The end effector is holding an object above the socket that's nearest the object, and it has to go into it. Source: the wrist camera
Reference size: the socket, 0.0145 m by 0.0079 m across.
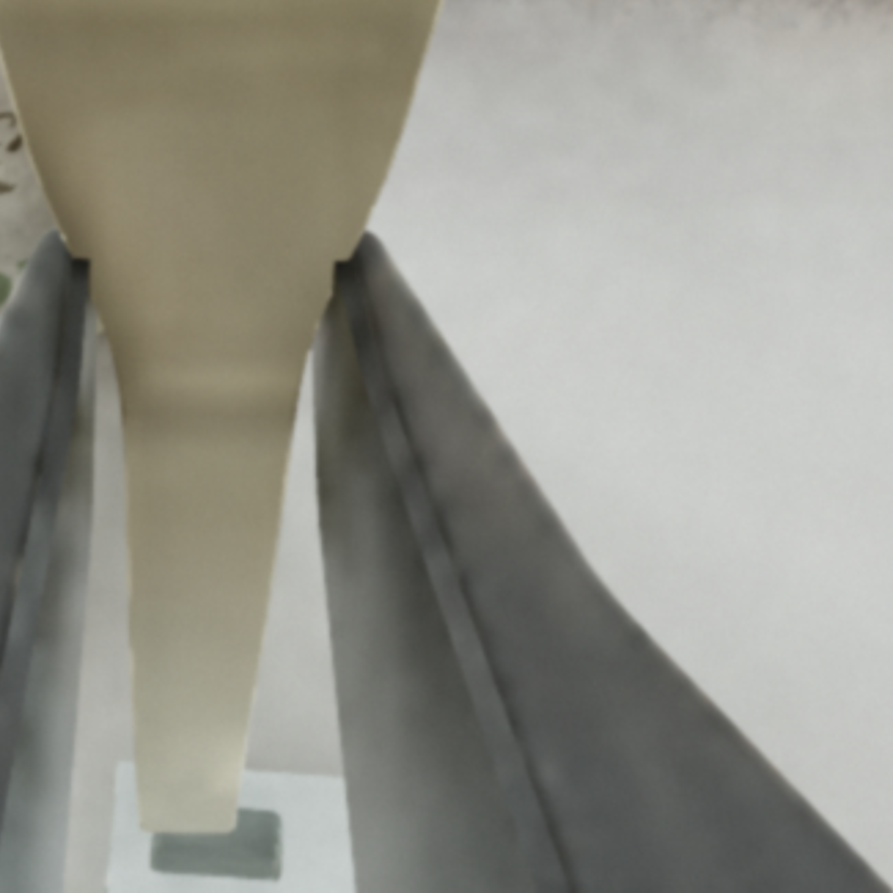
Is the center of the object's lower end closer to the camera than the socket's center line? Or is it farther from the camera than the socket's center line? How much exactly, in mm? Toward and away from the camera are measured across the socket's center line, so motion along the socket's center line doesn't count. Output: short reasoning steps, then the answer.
Bottom at (186,817), socket at (217,840)
Gap along the axis ≈ 20.3 mm
Pushed straight in, it lands at (184,879)
Its miss has a component of 41.5 px closer to the camera
Scale that way ≈ 9.17 px/mm
Offset = 41.5 / 9.17 = 4.5 mm
Answer: 4.5 mm closer
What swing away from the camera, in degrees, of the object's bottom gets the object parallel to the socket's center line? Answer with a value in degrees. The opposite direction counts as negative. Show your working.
Bottom at (186,817)
50 mm back along its center line: (194,619)
If it were straight, that would be at (195,600)
The difference has a component of 19.3 px closer to the camera
At about 12.0 px/mm, that's 19.3 / 12.0 = 1.6 mm
Its rear end leans asin(1.6 / 50) = 2° that way, so its bottom points farther from the camera
Answer: -2
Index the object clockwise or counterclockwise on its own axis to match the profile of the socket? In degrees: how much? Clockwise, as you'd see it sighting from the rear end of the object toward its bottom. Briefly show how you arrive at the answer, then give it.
Across its bottom, its midline runs from (139,817) to (234,817)
Matched to the socket, that would run from (139,813) to (234,820)
So it's rolled about 4° counterclockwise
Answer: 4° clockwise
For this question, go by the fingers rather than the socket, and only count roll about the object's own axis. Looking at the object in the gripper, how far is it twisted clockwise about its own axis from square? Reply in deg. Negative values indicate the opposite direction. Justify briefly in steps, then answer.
Across its bottom, its midline runs from (139,817) to (234,817)
Square in the fingers, that would run from (139,817) to (234,817)
So it's rolled about 0°
Answer: 0
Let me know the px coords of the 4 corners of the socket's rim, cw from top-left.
(154,801), (283,810), (281,881), (149,871)
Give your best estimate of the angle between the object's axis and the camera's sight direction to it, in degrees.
17
